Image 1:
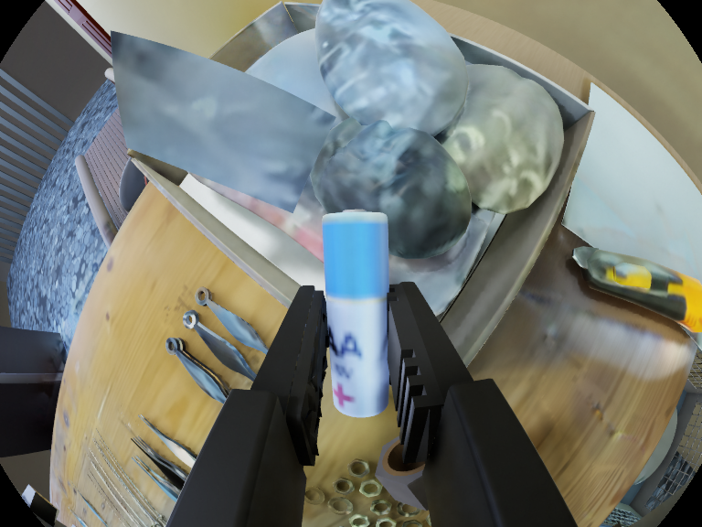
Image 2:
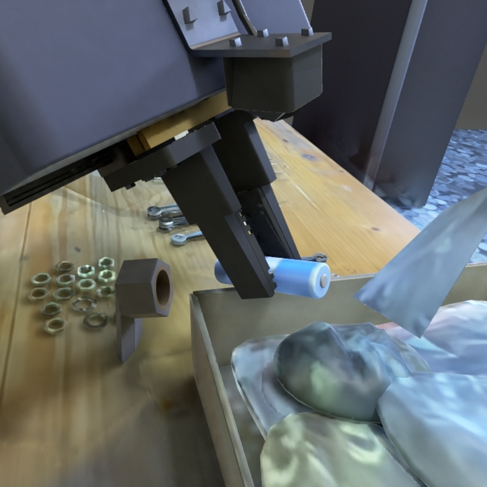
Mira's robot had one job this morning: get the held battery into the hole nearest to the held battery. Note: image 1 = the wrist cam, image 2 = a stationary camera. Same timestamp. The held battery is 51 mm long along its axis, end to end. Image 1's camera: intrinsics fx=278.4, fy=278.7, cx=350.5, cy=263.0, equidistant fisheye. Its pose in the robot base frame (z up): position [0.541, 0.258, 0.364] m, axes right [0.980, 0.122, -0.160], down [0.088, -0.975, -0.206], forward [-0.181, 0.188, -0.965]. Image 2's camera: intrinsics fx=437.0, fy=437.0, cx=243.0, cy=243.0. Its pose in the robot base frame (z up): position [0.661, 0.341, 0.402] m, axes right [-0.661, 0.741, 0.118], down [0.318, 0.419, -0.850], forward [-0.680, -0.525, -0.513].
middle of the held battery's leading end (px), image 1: (361, 404)
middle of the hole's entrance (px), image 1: (411, 452)
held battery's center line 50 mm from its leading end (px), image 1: (355, 214)
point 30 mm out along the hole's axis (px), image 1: (371, 388)
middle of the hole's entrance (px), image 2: (163, 287)
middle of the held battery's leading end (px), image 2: (223, 267)
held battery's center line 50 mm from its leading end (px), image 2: (322, 281)
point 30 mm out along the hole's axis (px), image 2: (224, 284)
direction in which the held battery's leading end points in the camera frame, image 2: [-0.80, -0.08, 0.60]
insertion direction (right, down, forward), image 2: [-0.98, 0.07, 0.19]
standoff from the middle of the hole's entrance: 30 mm
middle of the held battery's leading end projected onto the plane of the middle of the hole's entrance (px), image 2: (161, 271)
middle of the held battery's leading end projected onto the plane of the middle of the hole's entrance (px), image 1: (405, 469)

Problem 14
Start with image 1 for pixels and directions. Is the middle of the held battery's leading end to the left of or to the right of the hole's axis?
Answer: left

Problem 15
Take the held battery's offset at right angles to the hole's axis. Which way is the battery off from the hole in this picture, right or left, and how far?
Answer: Left, 5 mm

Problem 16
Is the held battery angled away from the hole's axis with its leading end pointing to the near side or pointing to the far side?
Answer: far side

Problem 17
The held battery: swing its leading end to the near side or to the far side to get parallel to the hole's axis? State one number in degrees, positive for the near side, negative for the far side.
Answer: 13

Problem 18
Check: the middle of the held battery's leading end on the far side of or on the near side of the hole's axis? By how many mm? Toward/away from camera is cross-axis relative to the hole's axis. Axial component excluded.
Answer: near side, 6 mm

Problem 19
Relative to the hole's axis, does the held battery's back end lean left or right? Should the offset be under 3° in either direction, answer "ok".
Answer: right

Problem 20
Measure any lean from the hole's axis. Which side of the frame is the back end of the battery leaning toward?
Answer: Right

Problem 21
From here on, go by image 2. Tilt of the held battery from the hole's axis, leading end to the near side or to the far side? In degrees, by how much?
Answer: far side, 26°

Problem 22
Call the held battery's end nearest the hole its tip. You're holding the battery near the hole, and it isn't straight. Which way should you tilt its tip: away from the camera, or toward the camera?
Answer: toward

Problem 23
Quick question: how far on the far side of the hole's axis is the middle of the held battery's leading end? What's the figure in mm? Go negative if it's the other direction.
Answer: -1

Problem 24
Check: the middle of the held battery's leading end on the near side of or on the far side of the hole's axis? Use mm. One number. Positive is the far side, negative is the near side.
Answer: -1

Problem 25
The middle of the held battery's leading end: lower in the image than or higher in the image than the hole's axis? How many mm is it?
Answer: higher, 8 mm

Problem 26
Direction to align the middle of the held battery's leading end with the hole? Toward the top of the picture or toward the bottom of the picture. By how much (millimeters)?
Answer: down, 8 mm
